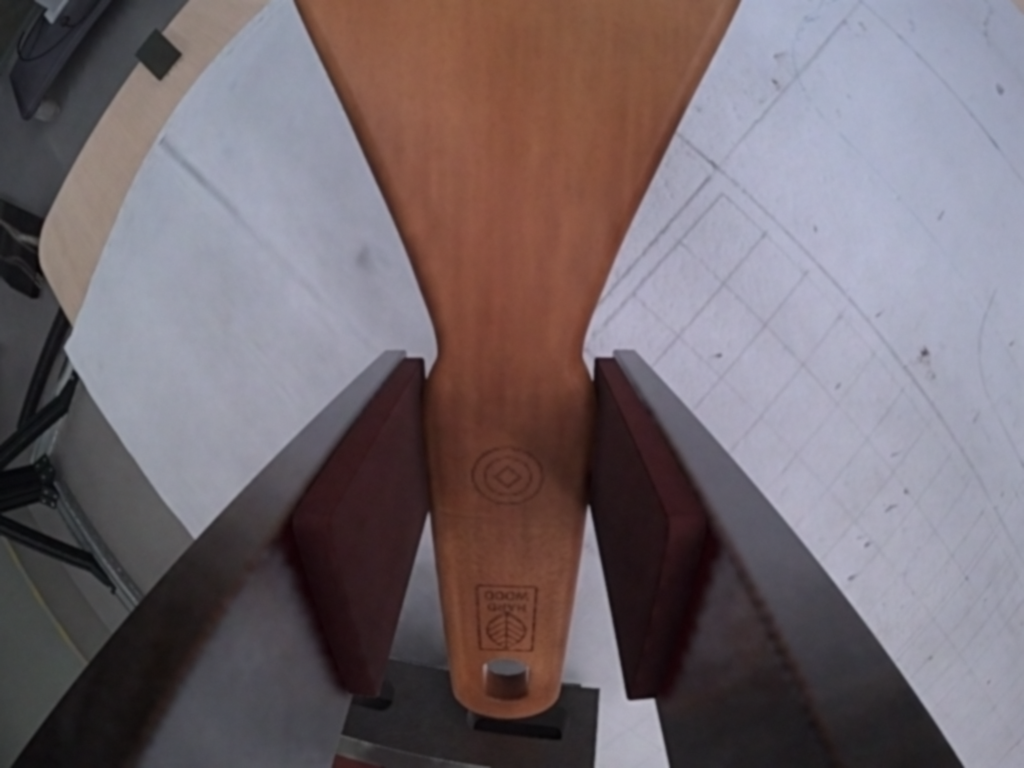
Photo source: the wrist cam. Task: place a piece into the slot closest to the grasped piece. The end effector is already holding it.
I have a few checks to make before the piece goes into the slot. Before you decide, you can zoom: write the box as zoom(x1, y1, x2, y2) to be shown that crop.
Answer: zoom(330, 388, 710, 768)
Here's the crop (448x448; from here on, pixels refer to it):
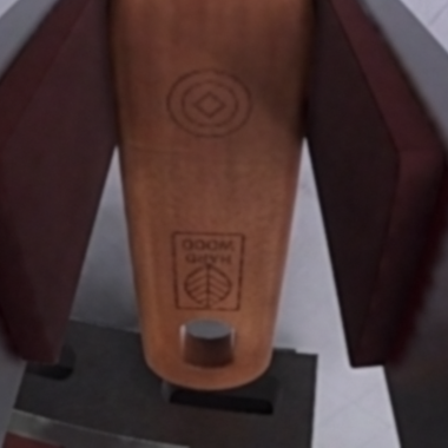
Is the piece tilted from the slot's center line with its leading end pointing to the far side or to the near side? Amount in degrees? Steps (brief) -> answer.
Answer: If it were straight, the piece would be seen about 17° from end-on
It's seen about 27° from end-on
Its rear end leans 27 - 17 = 10° to the far side, so its leading end points to the near side
Answer: near side, 10 degrees
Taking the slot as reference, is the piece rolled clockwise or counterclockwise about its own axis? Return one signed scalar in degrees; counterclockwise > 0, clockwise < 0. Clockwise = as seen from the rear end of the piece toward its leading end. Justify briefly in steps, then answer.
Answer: Across its leading end, its midline runs from [179, 375] to [235, 377]
Matched to the slot, that would run from [180, 373] to [234, 380]
So it's rolled about 6° counterclockwise
Answer: 6
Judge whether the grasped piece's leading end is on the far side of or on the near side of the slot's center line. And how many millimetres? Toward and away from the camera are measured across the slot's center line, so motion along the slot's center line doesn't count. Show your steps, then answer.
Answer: Leading end at [207, 377], slot at [222, 390]
Gap along the axis ≈ 3.2 mm
Pushed straight in, it lands at [207, 381]
Its miss has a component of 8.9 px to the far side
Scale that way ≈ 4.08 px/mm
Offset = 8.9 / 4.08 = 2.2 mm
Answer: far side, 2.2 mm
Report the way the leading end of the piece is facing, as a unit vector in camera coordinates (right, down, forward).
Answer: [-0.01, 0.90, 0.43]
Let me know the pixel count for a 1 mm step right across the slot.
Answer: 4.6
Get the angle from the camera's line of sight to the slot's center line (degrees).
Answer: 16 degrees
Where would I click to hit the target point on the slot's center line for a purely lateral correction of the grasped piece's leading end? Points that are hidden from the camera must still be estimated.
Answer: [222, 386]
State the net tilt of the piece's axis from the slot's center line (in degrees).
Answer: 10 degrees
